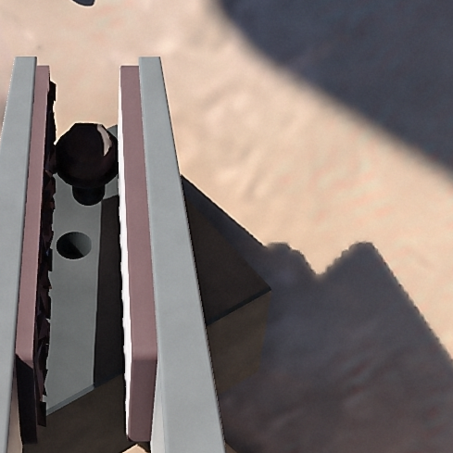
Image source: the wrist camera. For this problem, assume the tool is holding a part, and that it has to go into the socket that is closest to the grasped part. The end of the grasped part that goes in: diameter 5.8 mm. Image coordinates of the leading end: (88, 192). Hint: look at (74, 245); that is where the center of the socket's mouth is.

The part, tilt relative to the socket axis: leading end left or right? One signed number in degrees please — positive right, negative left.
0
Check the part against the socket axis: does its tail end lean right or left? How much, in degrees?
0°
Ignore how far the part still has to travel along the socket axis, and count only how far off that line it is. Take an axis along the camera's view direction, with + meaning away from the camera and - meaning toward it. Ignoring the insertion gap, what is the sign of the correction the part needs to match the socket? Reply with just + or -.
-
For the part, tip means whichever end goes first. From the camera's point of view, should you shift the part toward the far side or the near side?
The near side
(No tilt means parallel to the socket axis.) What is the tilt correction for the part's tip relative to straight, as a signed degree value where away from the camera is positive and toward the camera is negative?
-19°
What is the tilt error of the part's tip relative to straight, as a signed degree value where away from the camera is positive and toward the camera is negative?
+19°
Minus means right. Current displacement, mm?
-3 mm
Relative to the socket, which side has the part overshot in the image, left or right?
Right
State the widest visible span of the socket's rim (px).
36 px
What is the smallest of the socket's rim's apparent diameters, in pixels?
27 px
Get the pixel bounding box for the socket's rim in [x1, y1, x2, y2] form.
[56, 231, 92, 259]
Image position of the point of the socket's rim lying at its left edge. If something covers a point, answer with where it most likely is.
(56, 246)
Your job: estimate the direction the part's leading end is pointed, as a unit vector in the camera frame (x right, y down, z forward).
[-0.03, 0.55, 0.83]
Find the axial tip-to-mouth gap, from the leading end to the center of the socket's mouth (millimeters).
10 mm
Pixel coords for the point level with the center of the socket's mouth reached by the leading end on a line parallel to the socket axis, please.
(89, 231)
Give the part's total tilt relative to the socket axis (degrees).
19°
